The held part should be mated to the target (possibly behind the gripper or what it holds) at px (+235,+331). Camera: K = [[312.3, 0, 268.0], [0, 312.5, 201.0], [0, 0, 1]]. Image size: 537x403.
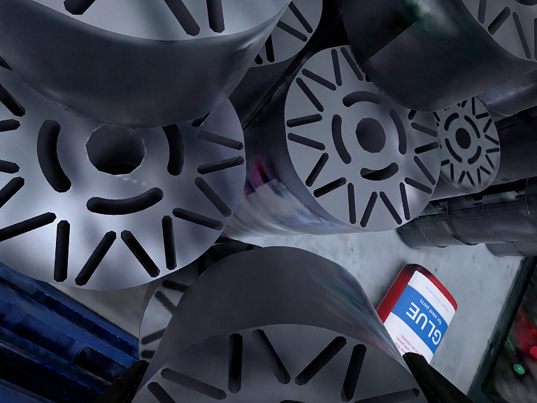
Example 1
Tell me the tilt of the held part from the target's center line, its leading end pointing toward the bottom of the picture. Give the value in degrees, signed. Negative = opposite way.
-23.4
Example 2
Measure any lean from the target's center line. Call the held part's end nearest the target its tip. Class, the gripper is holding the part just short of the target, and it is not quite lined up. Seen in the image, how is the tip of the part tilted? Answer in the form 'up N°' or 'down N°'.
up 23.4°
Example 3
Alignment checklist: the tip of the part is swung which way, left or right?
right
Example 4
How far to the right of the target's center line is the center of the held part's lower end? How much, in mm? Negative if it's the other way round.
8
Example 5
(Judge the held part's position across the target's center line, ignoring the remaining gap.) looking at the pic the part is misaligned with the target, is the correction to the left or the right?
to the left
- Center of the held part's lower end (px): [274, 342]
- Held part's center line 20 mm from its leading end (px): [276, 388]
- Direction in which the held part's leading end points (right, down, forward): [-0.01, -0.26, 0.97]
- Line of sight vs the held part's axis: 39.1 deg
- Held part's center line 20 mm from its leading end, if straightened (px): [300, 360]
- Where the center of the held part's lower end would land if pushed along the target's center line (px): [254, 327]
